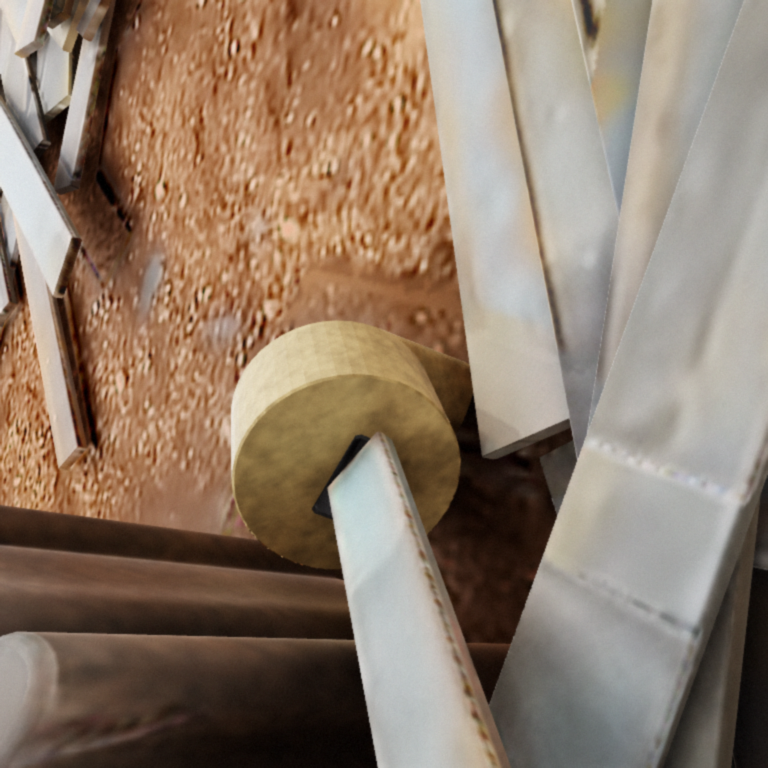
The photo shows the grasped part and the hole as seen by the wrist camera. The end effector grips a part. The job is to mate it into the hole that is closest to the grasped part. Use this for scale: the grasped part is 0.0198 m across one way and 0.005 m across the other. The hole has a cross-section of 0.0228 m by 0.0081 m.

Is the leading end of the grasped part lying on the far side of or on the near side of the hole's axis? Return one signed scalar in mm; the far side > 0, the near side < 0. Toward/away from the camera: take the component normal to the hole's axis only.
-5.8
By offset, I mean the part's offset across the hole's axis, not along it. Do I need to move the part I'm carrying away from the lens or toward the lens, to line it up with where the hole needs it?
I need to move it away from the lens.
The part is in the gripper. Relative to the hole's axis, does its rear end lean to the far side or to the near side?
near side
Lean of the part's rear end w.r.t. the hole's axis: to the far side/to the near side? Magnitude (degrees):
5.1° to the near side
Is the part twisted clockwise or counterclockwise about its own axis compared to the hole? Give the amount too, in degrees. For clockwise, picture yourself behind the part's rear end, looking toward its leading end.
12.1° clockwise
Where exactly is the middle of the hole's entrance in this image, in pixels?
[348, 478]
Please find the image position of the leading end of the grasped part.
[359, 465]
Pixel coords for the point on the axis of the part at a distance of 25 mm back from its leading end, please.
[373, 518]
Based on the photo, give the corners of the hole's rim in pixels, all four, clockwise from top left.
[356, 436], [385, 448], [341, 519], [313, 508]
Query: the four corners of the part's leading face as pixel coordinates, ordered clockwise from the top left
[378, 429], [394, 441], [341, 500], [325, 489]
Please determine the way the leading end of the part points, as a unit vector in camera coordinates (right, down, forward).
[-0.15, -0.37, 0.92]
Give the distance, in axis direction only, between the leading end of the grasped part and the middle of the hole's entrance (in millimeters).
4.3
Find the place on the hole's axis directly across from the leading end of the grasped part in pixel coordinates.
[351, 488]
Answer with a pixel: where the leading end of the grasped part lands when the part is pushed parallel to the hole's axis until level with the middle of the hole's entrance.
[357, 456]
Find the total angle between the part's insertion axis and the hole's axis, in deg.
5.1
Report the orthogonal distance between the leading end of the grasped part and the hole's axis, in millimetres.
6.7
